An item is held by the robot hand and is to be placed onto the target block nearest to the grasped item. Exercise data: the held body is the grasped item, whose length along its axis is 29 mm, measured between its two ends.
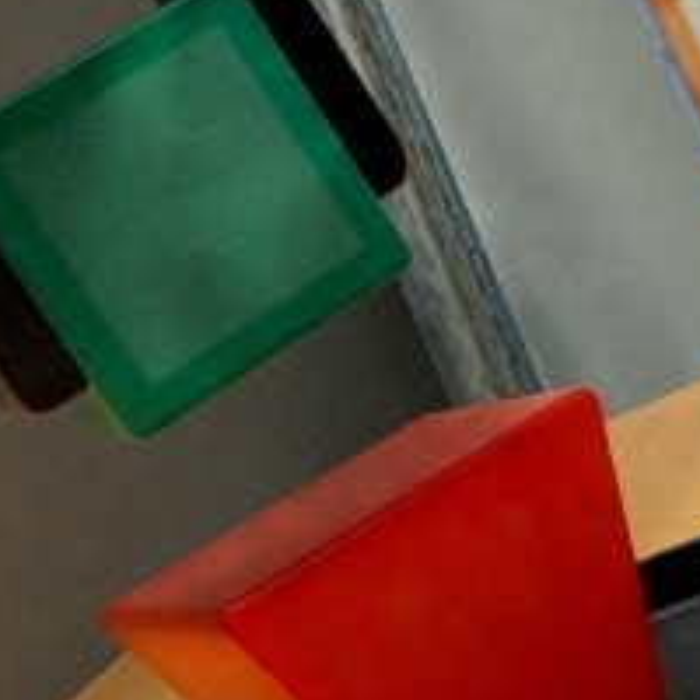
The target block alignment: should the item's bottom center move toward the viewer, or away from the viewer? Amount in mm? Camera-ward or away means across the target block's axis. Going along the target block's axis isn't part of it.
Hard to tell from this view: somewhere between 2 mm toward and 8 mm away. I'd look again from closer, or from another side.
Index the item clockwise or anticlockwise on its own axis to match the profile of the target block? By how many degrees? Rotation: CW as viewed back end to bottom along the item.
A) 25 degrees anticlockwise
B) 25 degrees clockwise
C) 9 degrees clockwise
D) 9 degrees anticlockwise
D
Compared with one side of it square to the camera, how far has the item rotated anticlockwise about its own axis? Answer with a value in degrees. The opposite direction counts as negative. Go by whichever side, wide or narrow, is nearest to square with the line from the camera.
+10
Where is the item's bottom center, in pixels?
(253, 353)
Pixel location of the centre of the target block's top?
(336, 499)
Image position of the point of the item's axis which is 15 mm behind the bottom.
(156, 212)
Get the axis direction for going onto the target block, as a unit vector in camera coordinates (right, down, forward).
[0.44, 0.87, 0.21]
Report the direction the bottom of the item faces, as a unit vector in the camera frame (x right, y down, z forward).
[0.50, 0.83, 0.25]
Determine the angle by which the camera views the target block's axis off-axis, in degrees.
82
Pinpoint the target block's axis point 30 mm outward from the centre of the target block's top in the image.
(173, 212)
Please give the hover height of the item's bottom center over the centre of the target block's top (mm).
16
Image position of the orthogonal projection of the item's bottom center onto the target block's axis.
(252, 351)
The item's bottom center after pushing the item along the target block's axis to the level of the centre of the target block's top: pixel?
(338, 504)
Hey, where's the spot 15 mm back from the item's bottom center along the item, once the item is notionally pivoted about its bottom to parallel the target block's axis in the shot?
(169, 205)
